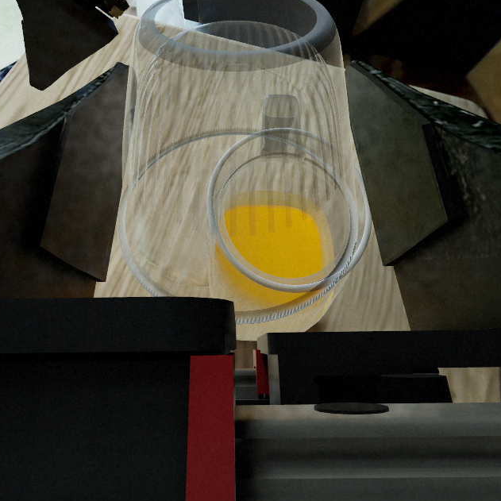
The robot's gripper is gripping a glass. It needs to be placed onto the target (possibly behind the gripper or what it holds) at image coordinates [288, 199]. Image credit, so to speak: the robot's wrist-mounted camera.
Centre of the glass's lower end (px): (237, 205)
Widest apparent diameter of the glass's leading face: 240 px
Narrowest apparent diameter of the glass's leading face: 193 px
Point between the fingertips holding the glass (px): (237, 59)
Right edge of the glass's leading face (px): (358, 226)
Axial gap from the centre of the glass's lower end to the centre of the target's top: 32 mm
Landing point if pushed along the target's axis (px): (235, 229)
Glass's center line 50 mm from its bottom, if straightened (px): (239, 147)
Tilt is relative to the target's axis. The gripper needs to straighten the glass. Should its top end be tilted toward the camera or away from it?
toward
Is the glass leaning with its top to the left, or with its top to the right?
Top to the left
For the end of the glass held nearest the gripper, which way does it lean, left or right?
left
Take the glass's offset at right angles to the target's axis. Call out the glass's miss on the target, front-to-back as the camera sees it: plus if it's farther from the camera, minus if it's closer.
-19 mm
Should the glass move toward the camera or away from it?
away
